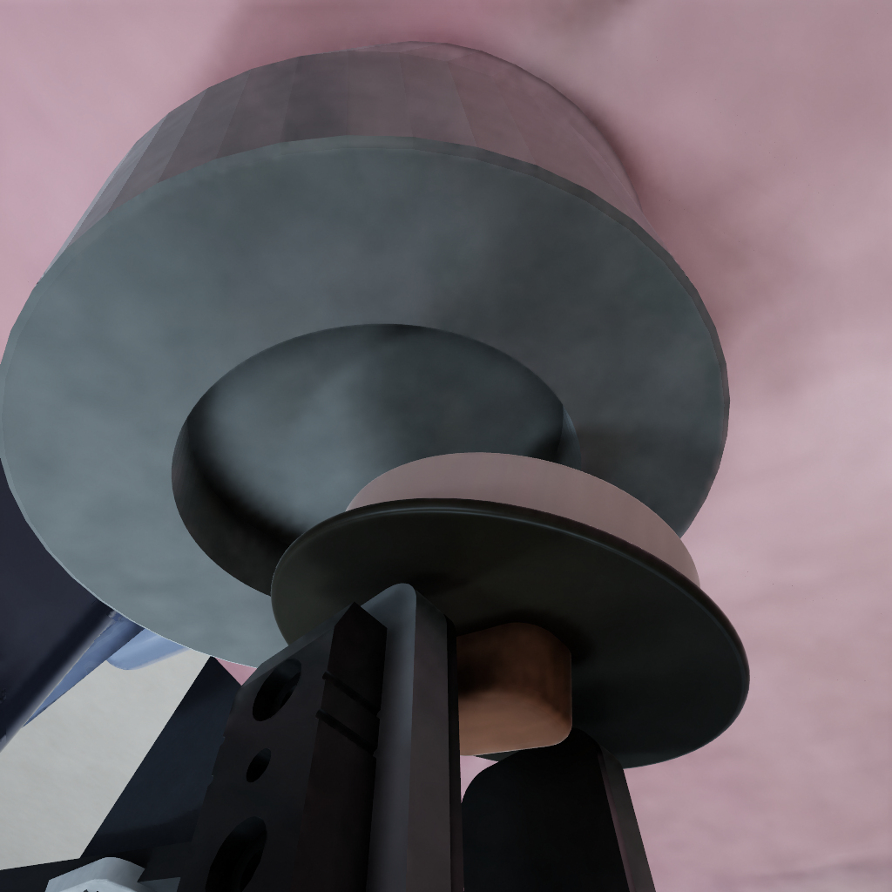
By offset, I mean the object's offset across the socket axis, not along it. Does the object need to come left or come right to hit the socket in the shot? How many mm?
Left, 17.2 mm
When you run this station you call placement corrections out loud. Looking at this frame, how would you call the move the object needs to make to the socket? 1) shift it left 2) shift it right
1
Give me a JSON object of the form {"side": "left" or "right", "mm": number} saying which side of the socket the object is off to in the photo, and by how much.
{"side": "right", "mm": 17.2}
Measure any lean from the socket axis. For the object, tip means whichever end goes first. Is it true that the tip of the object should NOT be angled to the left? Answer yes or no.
no
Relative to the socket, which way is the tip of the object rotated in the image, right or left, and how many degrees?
Right, 19 degrees
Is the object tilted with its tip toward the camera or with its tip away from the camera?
It's tilted 2° with its tip toward the camera.
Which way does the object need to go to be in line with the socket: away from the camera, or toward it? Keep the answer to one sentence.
It needs to go toward the camera.
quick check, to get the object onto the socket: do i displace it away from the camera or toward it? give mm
toward the camera, 3.9 mm
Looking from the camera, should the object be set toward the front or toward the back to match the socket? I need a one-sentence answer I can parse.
It should be set toward the front.
